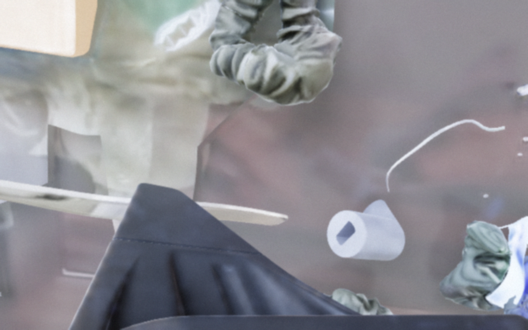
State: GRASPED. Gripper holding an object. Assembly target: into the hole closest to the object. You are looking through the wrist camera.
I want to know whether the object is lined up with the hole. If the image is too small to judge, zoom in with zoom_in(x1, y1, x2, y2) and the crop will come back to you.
zoom_in(190, 120, 400, 330)
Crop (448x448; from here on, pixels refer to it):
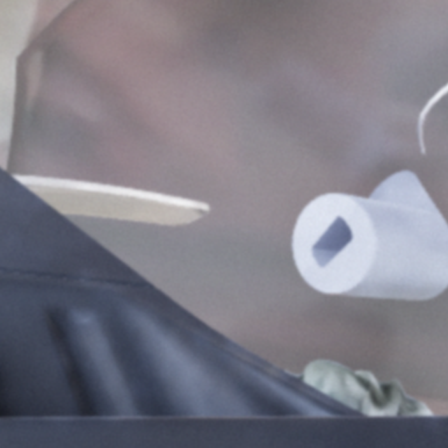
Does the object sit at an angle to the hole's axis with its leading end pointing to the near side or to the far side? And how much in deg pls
0 degrees
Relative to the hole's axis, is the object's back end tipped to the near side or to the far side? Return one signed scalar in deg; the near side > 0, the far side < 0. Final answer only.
0
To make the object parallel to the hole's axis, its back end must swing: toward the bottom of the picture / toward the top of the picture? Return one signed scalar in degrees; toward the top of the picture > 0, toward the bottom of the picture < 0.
1
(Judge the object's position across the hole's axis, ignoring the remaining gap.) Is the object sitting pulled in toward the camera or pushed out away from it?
Pushed out away from the camera, 7 mm.
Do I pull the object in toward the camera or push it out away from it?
Pull it in toward the camera, 7 mm.
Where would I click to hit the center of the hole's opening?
(331, 242)
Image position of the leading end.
(200, 215)
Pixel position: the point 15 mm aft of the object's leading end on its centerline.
(127, 206)
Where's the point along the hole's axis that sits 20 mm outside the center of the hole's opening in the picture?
(252, 232)
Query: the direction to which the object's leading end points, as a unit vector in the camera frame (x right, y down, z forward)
[0.74, 0.18, 0.65]
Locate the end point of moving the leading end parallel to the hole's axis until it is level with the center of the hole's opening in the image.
(299, 229)
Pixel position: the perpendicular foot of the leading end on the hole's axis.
(232, 229)
